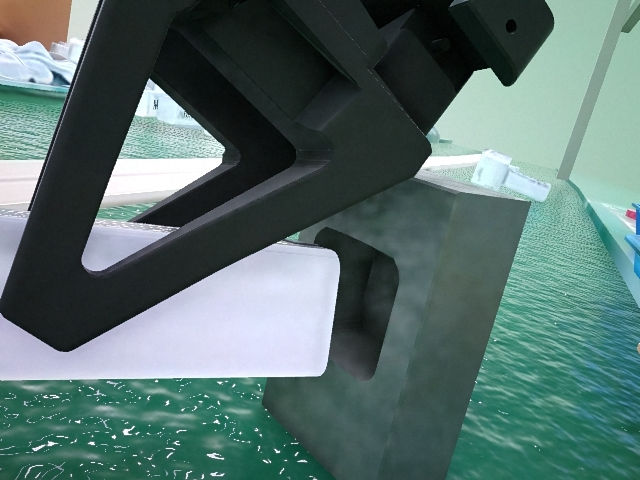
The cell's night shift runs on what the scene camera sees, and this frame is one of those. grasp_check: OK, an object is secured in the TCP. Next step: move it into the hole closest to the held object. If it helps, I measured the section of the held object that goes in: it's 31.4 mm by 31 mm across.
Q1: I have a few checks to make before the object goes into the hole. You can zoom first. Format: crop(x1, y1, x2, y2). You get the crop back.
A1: crop(140, 140, 440, 440)
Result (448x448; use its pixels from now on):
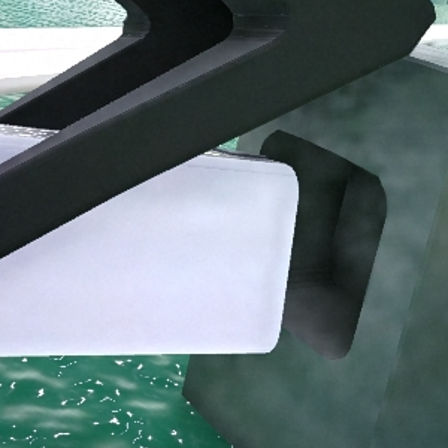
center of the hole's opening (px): (303, 239)
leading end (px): (247, 243)
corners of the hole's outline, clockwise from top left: (266, 120), (395, 182), (344, 373), (228, 285)
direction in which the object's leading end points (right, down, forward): [0.88, 0.10, 0.46]
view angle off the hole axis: 48°
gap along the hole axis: 6.9 mm
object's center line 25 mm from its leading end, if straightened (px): (118, 249)
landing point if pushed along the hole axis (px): (277, 242)
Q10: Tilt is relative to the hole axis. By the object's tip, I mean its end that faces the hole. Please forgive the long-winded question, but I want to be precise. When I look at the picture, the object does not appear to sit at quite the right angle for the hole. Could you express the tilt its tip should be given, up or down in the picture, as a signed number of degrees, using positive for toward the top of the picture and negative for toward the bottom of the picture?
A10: +5°
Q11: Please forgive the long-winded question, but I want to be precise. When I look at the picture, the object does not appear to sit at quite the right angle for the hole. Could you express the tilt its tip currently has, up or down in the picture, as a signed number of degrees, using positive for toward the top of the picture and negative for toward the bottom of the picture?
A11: -5°
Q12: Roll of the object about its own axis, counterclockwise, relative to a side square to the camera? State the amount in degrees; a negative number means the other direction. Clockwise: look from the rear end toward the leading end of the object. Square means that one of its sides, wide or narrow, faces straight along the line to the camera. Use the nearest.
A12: -10
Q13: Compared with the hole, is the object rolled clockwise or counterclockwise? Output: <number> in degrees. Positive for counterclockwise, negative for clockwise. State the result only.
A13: 11
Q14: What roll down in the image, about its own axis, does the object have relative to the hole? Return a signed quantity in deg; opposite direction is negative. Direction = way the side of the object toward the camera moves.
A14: -11
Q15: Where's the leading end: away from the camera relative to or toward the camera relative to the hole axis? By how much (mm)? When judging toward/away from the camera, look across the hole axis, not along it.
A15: away, 6.7 mm
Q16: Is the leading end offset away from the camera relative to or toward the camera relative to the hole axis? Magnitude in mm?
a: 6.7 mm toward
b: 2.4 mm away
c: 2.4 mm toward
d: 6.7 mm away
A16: d
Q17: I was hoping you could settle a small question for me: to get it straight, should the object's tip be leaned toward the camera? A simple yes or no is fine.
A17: No
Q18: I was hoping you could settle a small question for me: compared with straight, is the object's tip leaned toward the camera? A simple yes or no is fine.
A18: Yes
